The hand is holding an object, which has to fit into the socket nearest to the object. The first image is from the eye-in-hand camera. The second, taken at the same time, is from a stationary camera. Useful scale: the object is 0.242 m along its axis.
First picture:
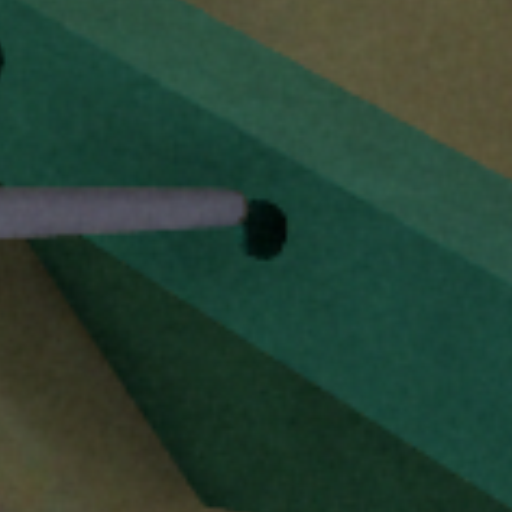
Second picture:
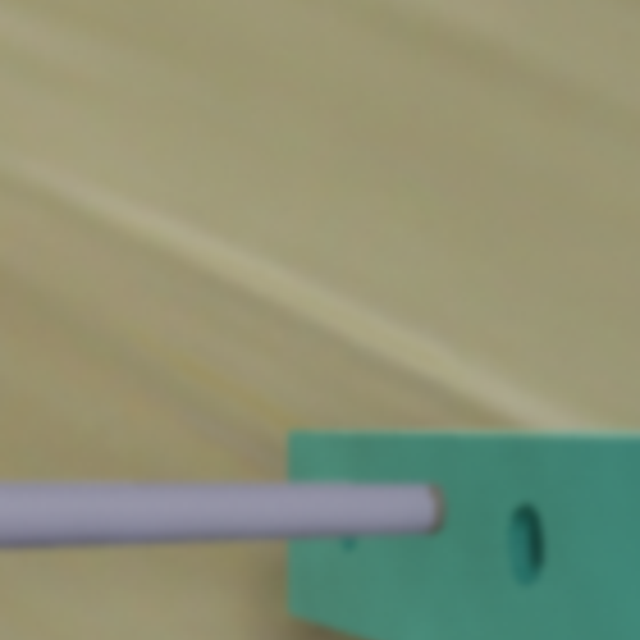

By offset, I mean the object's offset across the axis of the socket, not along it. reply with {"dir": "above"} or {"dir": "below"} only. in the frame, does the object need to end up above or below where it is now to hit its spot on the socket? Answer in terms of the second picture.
{"dir": "below"}
